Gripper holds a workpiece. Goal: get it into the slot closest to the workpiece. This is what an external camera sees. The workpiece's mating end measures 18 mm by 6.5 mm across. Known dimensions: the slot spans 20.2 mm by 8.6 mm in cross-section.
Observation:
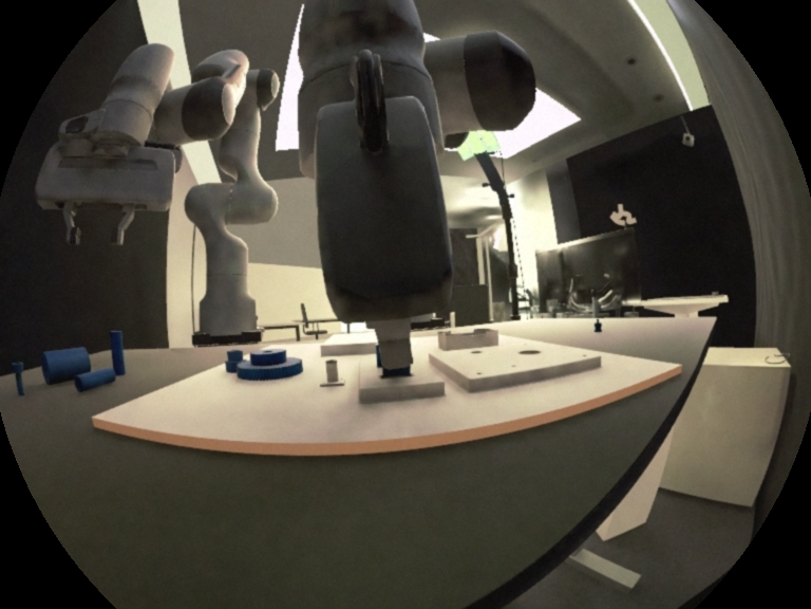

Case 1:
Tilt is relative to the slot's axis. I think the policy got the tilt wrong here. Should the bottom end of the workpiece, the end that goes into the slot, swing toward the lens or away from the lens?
toward
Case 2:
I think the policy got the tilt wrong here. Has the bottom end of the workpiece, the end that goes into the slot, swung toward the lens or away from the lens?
away
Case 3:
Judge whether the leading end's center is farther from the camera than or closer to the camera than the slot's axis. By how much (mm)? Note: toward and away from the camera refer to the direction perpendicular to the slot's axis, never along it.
Can't tell exactly from this view: somewhere between 11.0 mm closer and 2.0 mm farther. I'd look again from closer, or from another side.
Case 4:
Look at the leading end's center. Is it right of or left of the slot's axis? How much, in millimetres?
0.0 mm
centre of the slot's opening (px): [396, 376]
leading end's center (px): [396, 374]
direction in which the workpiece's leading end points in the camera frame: [-0.03, 0.98, 0.17]
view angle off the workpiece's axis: 66°
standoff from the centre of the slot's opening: 1.2 mm
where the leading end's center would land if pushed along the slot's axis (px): [396, 375]
